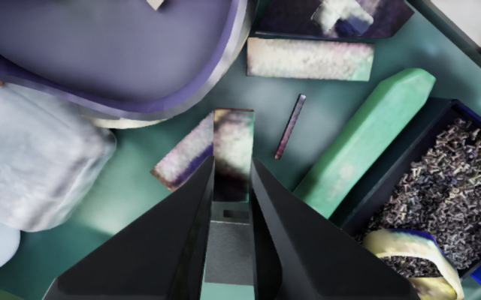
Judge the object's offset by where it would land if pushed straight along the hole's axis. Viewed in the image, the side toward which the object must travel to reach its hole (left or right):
Right
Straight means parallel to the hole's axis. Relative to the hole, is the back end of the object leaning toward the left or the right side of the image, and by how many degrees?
Toward the left side, 3 degrees
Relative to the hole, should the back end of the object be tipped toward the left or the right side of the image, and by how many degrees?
Toward the right side, 3 degrees
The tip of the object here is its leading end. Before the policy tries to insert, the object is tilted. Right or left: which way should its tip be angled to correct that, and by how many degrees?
Left, 3 degrees
